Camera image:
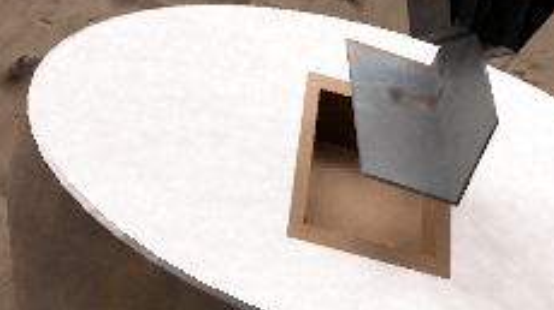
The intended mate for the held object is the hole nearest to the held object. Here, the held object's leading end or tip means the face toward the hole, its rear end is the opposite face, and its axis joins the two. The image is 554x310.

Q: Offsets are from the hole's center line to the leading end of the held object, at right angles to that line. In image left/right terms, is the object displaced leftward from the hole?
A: No
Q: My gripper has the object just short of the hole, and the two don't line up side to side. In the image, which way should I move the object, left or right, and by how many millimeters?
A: Left, 1 mm
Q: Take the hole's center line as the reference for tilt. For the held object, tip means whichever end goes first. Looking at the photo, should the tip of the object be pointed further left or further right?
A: It should be pointed further right.
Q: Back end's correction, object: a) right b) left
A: b
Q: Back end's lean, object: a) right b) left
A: a
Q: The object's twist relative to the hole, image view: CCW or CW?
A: CCW
